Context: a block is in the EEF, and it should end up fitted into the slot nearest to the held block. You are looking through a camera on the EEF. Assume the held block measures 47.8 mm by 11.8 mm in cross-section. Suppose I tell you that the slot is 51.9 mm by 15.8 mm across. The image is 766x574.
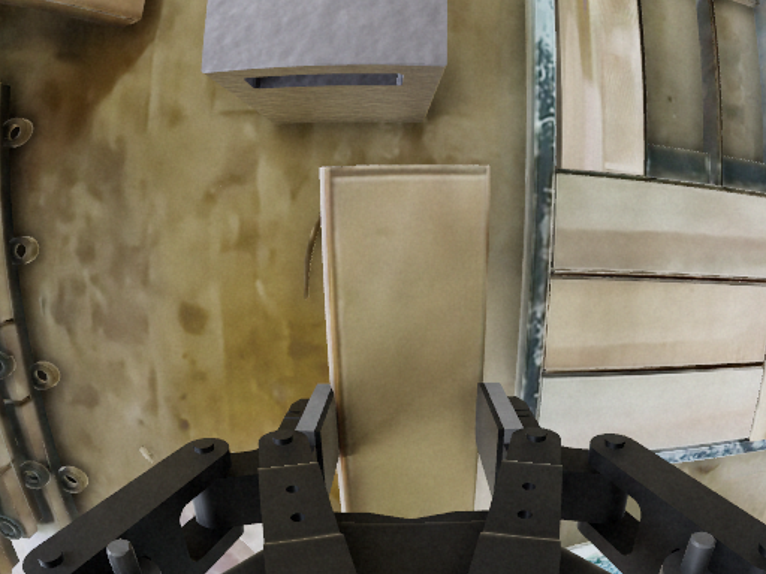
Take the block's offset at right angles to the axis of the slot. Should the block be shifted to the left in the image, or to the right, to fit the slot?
It should be shifted to the left.

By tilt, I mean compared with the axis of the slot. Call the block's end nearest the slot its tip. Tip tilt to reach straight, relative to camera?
5.5° away from the camera.

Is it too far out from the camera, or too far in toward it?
Too far in toward the camera, 24.5 mm.

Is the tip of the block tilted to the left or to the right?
The tip is tilted to the left.

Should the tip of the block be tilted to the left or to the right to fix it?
The tip should be tilted to the right.

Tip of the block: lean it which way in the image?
Right
